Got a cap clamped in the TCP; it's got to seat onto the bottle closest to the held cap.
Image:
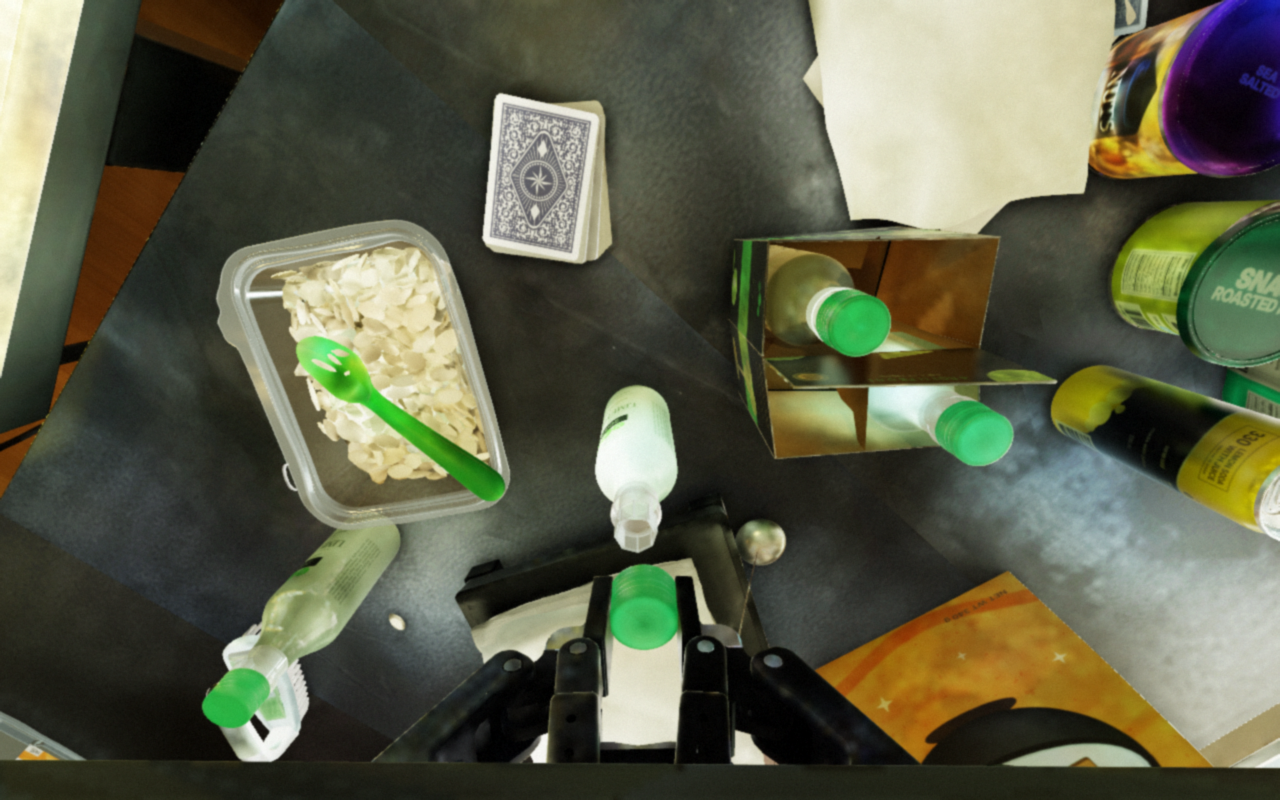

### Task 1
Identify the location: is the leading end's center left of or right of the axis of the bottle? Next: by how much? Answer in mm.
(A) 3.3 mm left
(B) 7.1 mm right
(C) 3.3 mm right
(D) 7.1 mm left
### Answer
C
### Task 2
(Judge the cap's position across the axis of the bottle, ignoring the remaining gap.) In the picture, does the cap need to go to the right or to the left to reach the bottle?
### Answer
It needs to go to the left.
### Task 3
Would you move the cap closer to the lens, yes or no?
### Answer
No
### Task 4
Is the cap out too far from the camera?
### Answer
No
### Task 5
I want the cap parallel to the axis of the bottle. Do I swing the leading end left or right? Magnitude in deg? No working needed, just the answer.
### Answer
Left, 1 degree
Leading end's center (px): (643, 589)
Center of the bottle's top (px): (635, 534)
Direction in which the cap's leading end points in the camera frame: [0.01, -0.33, 0.95]
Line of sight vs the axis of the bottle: 33 degrees
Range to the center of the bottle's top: 25.4 cm
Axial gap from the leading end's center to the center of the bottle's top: 45.7 mm
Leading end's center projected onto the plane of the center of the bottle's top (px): (642, 524)
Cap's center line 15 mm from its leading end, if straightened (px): (644, 617)
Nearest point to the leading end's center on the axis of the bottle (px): (635, 601)
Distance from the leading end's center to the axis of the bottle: 6.4 mm
